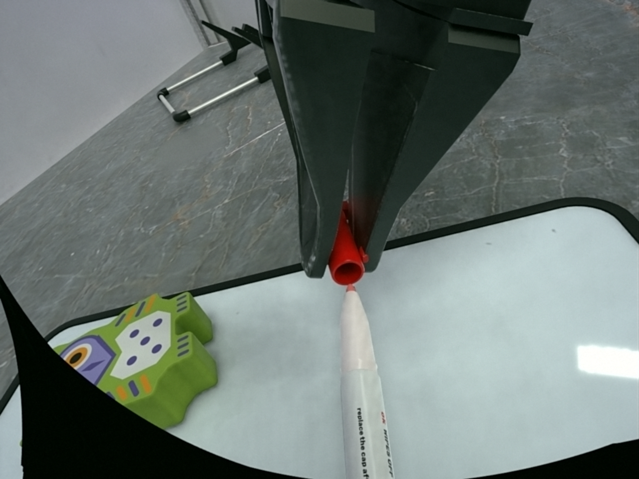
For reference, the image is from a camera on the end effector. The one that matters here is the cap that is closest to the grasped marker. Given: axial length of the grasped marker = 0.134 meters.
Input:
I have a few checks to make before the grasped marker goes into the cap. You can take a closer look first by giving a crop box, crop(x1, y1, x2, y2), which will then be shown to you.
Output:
crop(290, 250, 430, 390)
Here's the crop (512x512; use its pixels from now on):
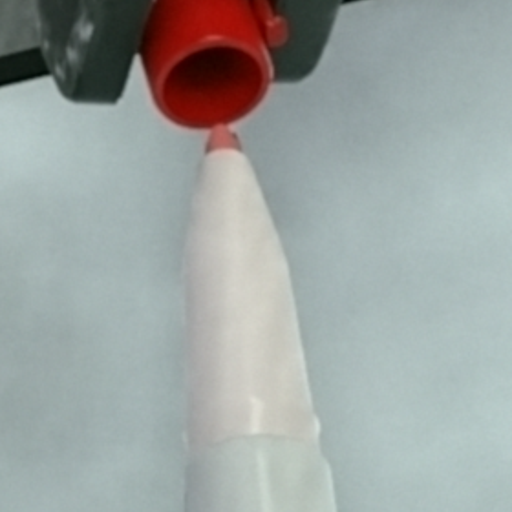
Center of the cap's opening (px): (212, 85)
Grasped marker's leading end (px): (221, 128)
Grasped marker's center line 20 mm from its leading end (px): (241, 322)
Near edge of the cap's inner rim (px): (200, 48)
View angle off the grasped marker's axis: 46 degrees
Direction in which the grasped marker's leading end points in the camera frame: [-0.02, -0.64, 0.77]
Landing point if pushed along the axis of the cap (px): (212, 102)
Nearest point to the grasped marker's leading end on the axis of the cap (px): (221, 111)
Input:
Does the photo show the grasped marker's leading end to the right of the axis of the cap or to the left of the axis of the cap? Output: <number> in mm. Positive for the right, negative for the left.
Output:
-0.5
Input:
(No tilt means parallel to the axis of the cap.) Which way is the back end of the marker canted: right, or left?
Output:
It's canted left.
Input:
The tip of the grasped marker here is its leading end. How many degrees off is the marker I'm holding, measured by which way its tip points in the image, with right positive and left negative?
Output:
9°
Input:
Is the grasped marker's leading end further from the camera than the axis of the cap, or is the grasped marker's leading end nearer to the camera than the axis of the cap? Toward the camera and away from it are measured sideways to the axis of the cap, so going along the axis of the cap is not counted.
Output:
Further
